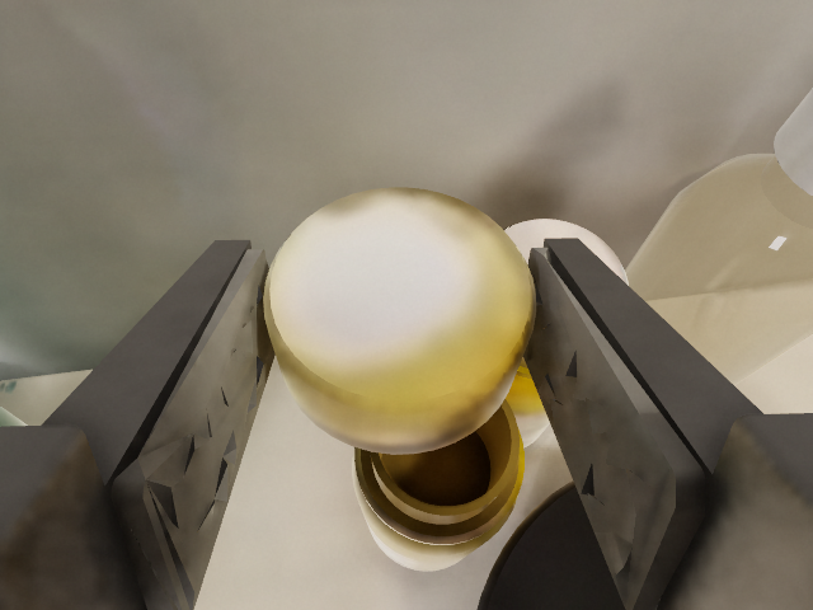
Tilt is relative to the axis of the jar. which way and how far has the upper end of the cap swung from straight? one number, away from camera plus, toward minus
+4°

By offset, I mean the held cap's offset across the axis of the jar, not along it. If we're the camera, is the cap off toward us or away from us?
away from us

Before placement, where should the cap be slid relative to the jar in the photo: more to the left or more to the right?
It should be slid more to the right.
